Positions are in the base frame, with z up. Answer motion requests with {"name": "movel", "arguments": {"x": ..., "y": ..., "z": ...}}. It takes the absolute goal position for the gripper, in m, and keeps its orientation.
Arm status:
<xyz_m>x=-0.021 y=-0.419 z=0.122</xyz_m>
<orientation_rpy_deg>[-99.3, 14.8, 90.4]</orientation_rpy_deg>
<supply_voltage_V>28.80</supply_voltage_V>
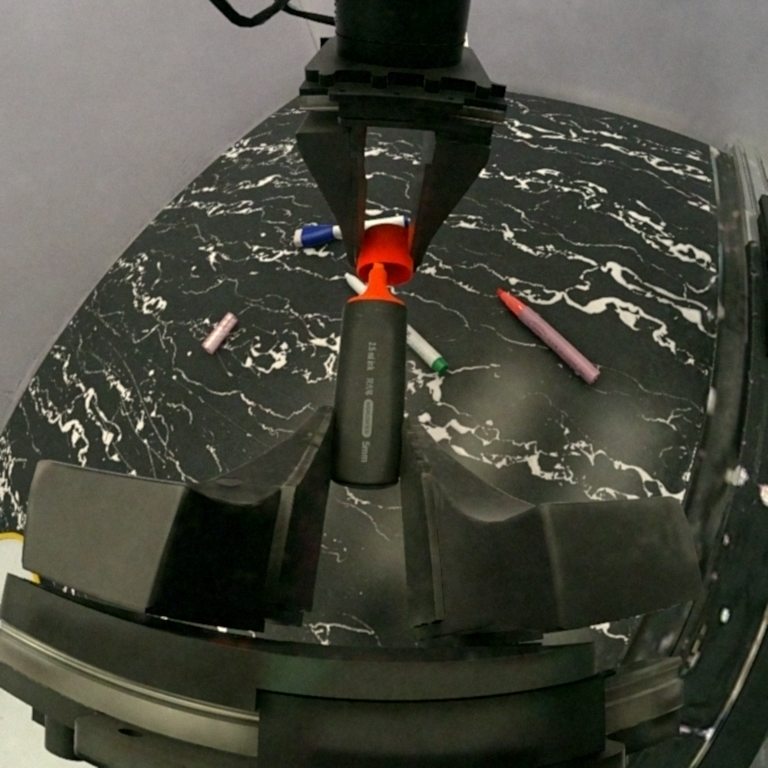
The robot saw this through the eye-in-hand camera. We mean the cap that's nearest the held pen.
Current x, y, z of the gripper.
x=-0.021 y=-0.419 z=0.122
